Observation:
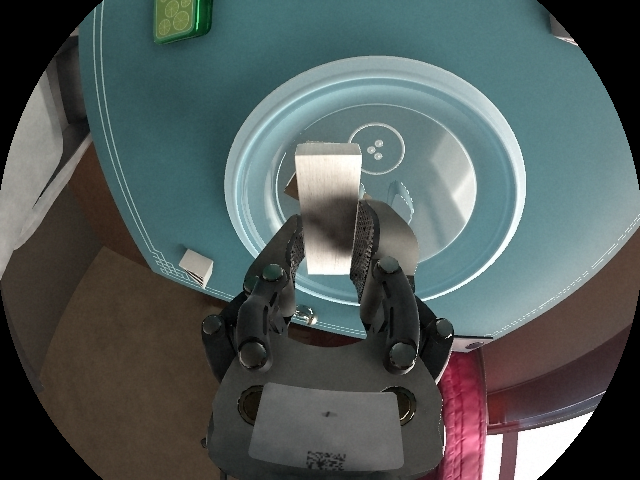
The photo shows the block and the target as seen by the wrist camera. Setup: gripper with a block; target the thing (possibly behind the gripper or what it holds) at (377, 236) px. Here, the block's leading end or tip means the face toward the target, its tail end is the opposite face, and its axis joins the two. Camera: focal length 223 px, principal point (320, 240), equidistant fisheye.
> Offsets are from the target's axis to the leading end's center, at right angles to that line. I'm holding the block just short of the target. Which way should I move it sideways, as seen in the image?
Right.

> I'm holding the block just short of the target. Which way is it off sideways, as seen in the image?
Left.

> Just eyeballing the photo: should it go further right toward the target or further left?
It should go further right.

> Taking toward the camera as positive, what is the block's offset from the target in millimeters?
27.9 mm

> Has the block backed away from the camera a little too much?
No

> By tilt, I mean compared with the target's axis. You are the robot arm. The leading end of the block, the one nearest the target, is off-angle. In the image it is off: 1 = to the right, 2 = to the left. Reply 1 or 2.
2
